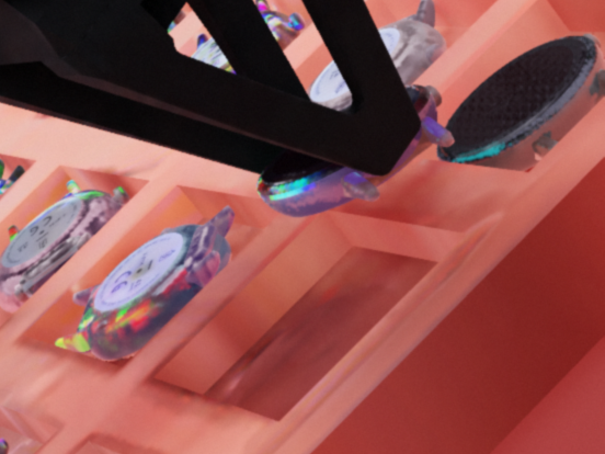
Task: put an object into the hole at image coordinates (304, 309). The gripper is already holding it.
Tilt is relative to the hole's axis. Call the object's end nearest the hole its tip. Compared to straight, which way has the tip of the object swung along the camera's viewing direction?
Toward the camera
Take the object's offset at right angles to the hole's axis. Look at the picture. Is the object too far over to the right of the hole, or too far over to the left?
right
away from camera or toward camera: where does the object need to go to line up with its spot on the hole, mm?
toward camera, 11.3 mm
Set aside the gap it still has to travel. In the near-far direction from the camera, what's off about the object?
It's too far from the camera.
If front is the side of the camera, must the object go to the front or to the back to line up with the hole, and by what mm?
To the front, 11.3 mm.
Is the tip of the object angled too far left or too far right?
Too far left
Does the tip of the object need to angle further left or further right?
Further right
